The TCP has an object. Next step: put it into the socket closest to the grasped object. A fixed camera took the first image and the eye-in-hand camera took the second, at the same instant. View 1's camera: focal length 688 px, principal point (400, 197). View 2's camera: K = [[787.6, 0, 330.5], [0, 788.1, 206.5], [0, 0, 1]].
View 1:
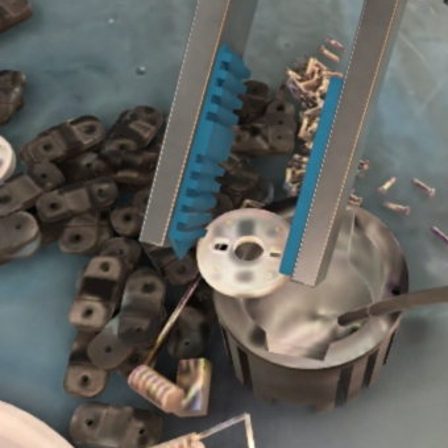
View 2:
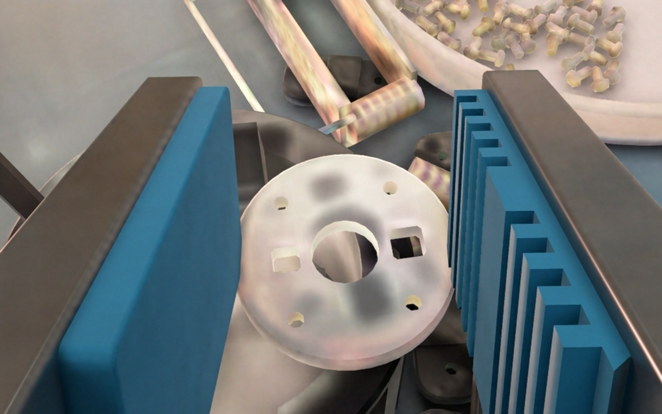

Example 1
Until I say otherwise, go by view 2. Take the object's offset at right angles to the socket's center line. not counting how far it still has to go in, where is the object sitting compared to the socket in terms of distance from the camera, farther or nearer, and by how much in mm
nearer, 3.2 mm
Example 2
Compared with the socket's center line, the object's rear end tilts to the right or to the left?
Left
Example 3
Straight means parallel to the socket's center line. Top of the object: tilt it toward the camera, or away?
Away
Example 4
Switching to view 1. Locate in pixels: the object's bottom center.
(249, 254)
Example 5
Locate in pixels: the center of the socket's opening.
(312, 275)
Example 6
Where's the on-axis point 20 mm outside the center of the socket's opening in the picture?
(314, 238)
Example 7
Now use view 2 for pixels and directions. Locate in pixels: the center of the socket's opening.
(202, 272)
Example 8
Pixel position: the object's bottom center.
(345, 260)
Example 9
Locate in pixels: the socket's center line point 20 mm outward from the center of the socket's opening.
(170, 179)
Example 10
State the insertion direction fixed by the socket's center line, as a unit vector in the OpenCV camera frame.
[0.02, 0.53, 0.85]
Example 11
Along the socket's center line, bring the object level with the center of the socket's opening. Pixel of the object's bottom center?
(345, 271)
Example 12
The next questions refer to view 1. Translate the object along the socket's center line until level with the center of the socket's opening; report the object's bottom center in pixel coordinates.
(249, 259)
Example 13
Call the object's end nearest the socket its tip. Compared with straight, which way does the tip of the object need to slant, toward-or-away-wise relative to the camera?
Away from the camera
